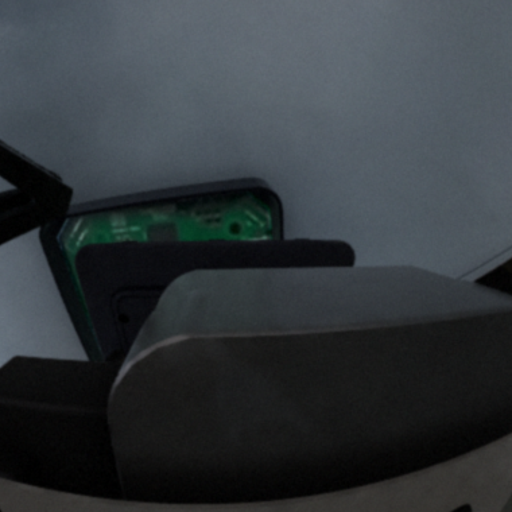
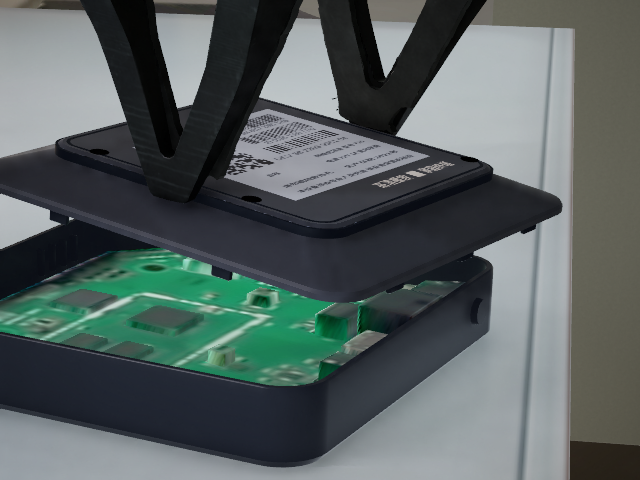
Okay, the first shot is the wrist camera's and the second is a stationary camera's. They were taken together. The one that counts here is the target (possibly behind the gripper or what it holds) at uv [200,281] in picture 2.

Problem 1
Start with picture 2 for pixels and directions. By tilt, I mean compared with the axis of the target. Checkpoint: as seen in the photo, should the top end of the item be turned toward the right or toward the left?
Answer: left
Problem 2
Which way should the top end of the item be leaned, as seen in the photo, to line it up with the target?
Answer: Left
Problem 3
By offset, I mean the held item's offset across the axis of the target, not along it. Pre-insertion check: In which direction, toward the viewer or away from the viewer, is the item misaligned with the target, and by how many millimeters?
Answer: Away from the viewer, 14.0 mm
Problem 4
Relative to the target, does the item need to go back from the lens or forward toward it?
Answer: Forward toward the lens, 14.0 mm.
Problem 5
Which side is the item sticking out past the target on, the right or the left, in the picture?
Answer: right
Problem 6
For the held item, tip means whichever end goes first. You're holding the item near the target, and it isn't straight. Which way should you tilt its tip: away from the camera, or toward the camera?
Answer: toward
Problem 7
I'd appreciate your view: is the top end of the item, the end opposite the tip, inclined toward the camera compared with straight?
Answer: Yes
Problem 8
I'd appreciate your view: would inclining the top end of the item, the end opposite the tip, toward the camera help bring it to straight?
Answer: No
